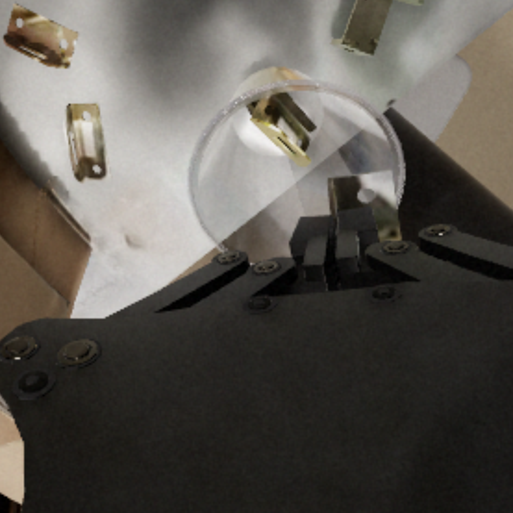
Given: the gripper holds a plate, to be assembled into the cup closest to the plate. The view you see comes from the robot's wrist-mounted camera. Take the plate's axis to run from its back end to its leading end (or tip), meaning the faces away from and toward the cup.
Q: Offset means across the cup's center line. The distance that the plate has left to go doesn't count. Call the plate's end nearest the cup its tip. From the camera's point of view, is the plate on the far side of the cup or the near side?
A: The far side
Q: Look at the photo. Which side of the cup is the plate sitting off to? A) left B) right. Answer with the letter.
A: B
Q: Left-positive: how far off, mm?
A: -13.0 mm
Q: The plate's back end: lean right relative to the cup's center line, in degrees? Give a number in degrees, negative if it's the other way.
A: -11
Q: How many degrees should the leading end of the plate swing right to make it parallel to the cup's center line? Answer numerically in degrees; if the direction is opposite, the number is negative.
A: -11
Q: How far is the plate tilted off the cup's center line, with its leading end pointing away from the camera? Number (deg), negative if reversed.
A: 13
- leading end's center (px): [370, 240]
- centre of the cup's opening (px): [300, 190]
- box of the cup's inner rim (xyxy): [196, 89, 398, 270]
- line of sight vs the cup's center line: 31°
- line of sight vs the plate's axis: 29°
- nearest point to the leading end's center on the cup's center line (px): [316, 236]
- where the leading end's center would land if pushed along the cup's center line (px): [346, 195]
